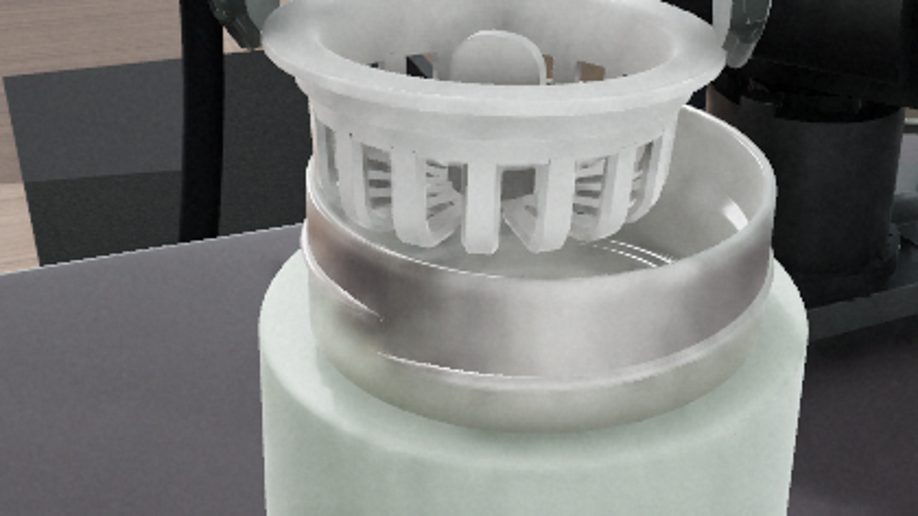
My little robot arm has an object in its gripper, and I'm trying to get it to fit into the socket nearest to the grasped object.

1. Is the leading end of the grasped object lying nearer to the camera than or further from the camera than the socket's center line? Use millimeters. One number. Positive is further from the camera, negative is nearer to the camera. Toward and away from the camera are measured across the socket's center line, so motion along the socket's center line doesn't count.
-15.1
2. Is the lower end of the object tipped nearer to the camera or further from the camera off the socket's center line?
Nearer
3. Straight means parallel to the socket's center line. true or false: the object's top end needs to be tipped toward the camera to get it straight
true
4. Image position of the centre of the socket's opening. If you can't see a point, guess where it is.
(546, 164)
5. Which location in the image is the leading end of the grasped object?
(493, 197)
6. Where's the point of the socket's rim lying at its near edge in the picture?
(547, 276)
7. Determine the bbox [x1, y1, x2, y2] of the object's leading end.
[329, 142, 651, 267]
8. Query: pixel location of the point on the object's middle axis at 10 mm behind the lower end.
(497, 99)
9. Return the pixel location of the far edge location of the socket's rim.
(546, 81)
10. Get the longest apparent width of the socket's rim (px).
447
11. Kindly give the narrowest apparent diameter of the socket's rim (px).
193
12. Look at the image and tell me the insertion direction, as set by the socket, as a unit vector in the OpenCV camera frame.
[-0.08, 0.94, 0.34]
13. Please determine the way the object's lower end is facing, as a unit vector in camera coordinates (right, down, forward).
[-0.08, 0.96, 0.27]
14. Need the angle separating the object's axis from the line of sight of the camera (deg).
67
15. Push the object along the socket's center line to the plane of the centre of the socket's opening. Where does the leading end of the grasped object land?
(492, 229)
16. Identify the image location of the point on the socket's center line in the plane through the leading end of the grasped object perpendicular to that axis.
(547, 135)
